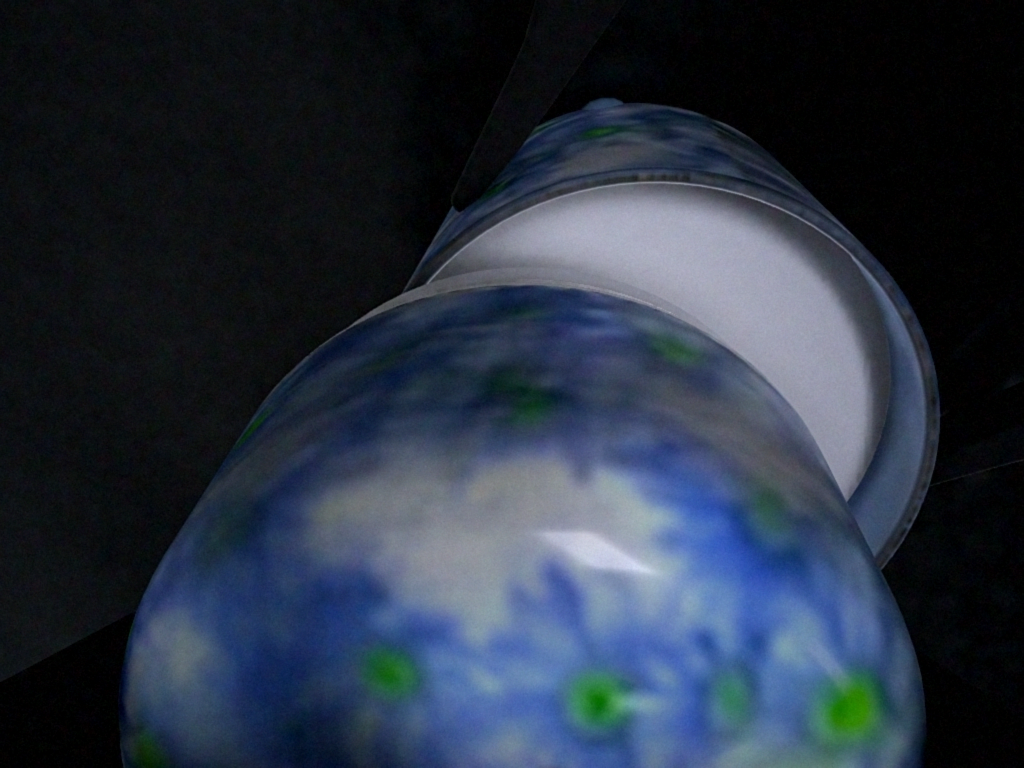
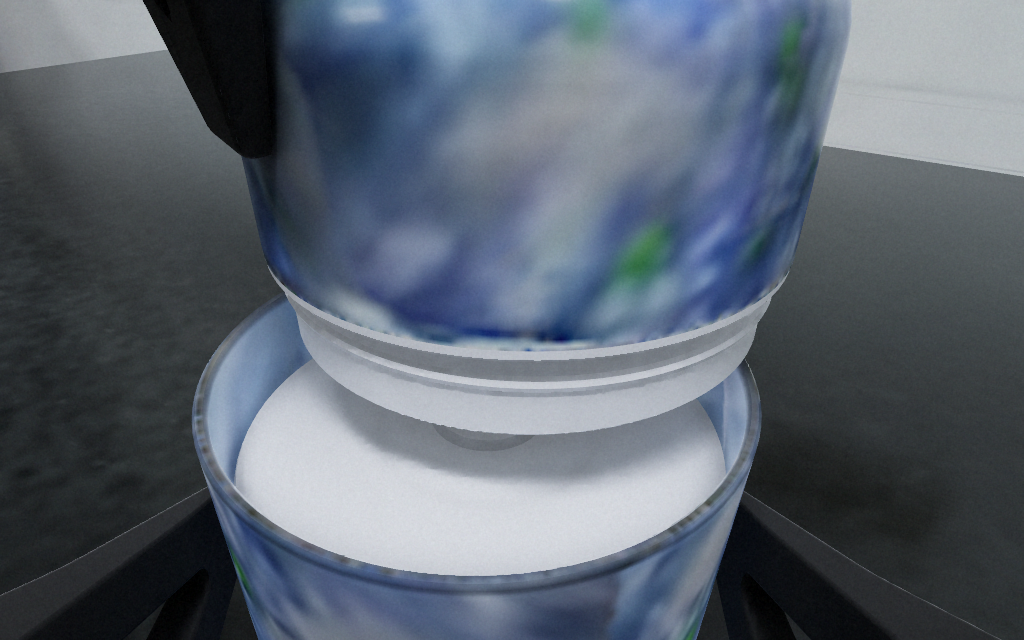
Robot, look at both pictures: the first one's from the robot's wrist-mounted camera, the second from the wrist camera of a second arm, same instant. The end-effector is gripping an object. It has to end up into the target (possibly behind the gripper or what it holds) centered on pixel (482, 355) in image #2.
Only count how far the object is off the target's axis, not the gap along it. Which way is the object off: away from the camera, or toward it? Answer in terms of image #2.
away
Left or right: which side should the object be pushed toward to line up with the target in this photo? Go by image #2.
left
